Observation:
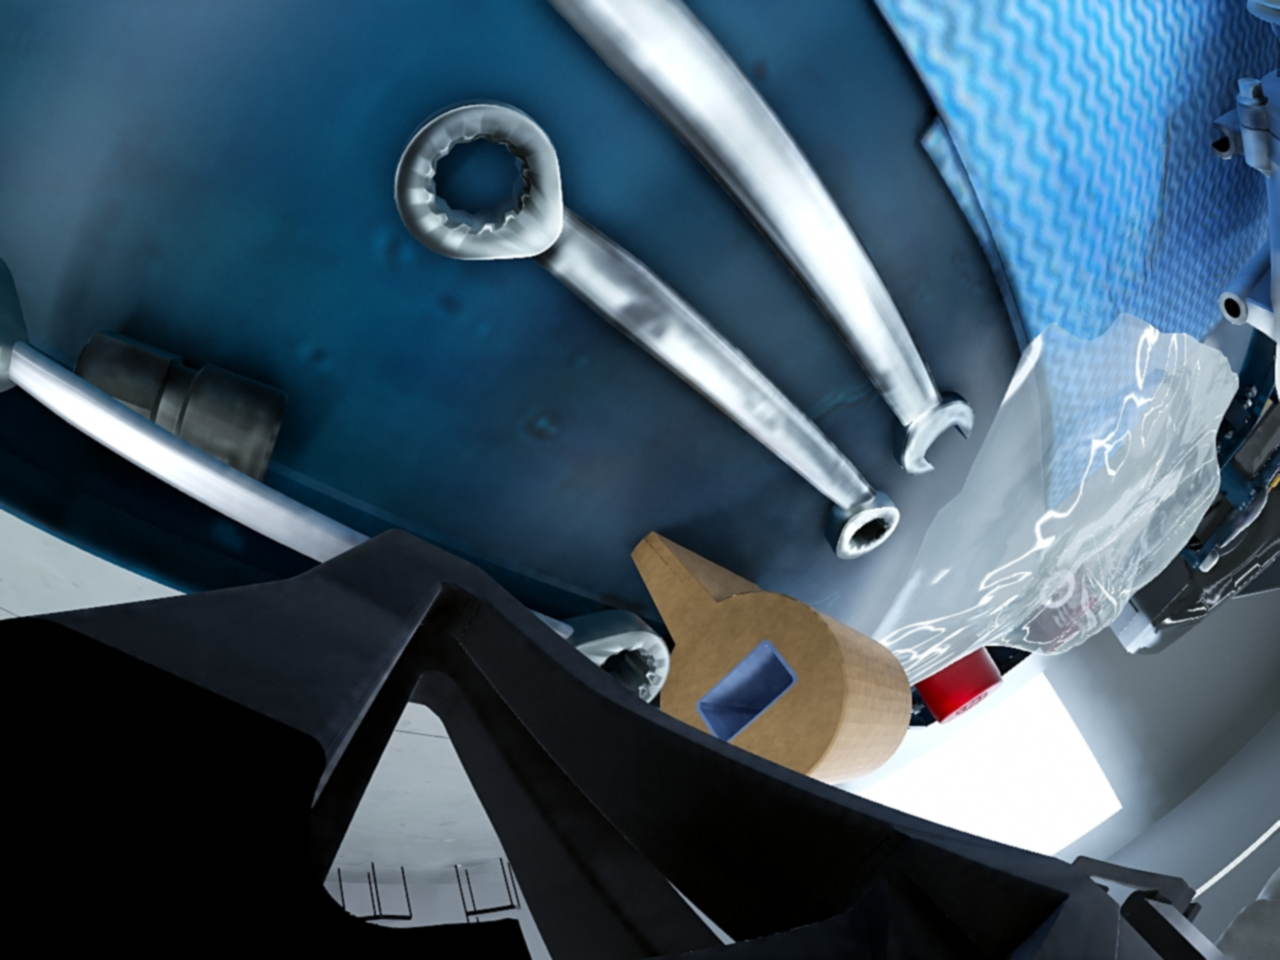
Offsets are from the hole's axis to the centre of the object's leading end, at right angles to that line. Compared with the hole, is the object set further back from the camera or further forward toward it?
Further back
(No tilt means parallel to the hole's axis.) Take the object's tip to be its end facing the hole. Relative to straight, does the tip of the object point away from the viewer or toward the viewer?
toward
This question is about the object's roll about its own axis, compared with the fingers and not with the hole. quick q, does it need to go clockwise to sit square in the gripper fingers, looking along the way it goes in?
yes
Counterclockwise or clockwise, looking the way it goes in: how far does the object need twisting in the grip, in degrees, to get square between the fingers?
clockwise, 7 degrees
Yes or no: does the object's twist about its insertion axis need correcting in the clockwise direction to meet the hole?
Yes
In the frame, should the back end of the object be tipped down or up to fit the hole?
down
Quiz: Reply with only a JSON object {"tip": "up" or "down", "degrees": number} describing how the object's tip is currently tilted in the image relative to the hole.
{"tip": "down", "degrees": 4}
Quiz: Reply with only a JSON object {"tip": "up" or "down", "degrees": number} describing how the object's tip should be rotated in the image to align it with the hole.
{"tip": "up", "degrees": 4}
